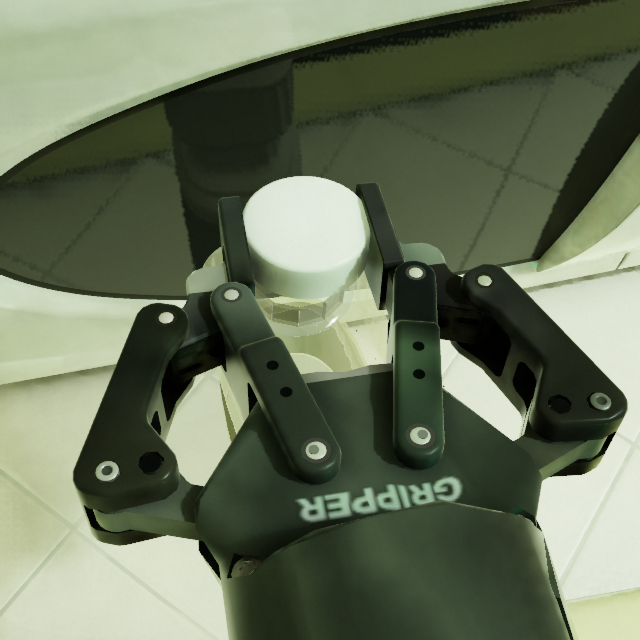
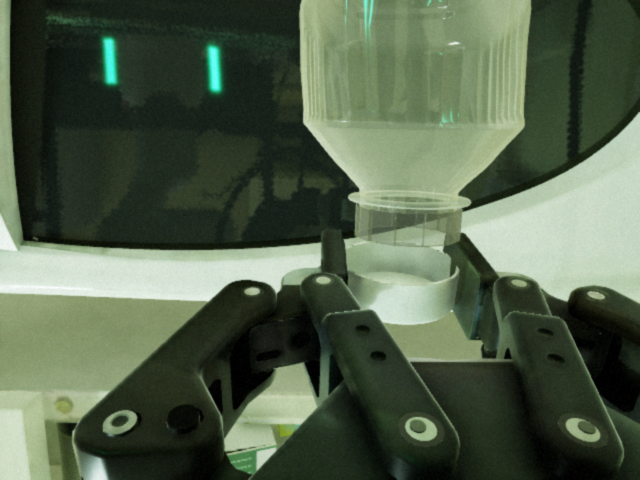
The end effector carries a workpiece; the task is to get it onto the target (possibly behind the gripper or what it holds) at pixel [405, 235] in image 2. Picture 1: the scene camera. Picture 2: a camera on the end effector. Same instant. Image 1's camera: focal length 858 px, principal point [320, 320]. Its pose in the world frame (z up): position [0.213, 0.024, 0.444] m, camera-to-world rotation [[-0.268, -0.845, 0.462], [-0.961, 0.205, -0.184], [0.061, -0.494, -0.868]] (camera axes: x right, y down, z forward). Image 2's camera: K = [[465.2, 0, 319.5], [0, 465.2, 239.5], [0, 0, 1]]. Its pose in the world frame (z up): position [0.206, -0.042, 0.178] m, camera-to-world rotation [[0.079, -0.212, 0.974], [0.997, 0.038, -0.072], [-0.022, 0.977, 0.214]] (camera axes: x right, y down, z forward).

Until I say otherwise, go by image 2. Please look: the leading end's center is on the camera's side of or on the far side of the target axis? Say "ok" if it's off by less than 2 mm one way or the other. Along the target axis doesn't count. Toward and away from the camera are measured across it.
ok
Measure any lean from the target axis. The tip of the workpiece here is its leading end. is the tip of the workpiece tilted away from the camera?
no
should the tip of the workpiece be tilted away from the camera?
yes
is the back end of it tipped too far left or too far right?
left
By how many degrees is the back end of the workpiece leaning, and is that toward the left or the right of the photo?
2°, toward the left.
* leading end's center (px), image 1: [304, 249]
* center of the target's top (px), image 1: [297, 265]
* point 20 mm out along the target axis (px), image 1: [299, 229]
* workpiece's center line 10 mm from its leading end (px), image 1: [306, 228]
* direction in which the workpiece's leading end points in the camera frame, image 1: [-0.05, 0.60, 0.80]
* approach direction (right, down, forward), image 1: [-0.06, 0.49, 0.87]
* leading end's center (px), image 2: [398, 260]
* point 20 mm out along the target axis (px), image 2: [402, 292]
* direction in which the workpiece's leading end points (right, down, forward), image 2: [0.04, -0.94, -0.33]
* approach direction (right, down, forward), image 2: [0.02, -0.98, -0.21]
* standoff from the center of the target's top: 8.6 mm
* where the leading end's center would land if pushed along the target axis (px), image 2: [399, 235]
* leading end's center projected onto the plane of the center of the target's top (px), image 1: [303, 264]
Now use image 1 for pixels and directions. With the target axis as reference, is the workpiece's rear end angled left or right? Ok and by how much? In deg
left, 1°
